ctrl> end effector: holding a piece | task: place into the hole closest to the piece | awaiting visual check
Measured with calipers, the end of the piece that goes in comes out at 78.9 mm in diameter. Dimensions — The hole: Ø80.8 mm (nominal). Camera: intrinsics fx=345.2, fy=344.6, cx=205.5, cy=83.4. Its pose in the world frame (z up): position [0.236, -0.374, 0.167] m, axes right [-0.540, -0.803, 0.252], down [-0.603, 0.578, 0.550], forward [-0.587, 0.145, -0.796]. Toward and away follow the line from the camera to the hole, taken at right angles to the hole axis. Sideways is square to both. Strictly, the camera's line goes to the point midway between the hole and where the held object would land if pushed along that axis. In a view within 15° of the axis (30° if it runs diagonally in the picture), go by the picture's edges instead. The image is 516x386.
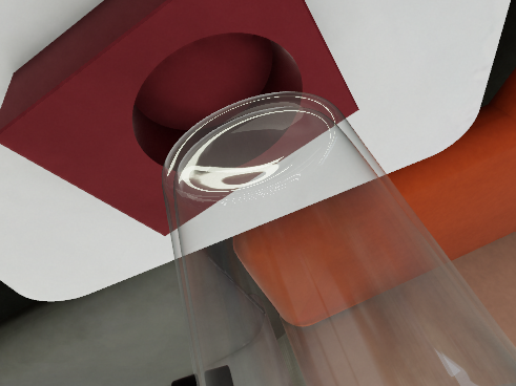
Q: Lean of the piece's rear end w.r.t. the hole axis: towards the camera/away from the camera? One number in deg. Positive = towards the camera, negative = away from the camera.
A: -10

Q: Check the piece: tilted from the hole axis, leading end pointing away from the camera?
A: No

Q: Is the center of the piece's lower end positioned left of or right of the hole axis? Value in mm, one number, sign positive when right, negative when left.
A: 4.3

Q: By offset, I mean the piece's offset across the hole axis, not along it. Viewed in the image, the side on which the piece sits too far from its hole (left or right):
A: Right

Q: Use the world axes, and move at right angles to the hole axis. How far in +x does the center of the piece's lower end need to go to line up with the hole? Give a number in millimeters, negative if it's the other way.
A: 7.2

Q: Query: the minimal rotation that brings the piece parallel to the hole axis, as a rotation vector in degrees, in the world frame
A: [5, 9, 0]

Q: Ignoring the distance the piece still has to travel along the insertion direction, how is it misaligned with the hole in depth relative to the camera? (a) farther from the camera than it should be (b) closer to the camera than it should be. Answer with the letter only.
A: a

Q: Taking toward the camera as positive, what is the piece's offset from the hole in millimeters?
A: -6.4 mm

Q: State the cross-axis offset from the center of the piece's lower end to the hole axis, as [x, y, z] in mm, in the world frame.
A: [7.2, 2.8, 0.0]

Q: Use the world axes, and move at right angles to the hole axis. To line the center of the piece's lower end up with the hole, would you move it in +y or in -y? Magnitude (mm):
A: +y, 2.8 mm

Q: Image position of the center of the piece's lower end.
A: (251, 152)

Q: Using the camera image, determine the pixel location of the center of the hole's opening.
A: (221, 112)

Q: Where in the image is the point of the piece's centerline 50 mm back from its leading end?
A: (305, 280)

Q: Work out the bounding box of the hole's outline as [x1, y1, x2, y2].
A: [132, 32, 302, 173]

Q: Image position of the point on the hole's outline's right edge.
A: (300, 74)

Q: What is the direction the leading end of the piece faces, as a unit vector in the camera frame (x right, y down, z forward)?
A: [-0.26, -0.69, 0.68]

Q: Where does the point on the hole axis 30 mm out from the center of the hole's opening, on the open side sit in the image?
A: (243, 159)

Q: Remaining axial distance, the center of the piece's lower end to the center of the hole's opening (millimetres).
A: 23.2 mm

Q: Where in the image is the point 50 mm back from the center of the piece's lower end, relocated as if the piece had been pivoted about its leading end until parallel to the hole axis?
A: (310, 268)

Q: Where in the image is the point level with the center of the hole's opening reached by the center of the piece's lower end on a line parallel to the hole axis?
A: (234, 117)
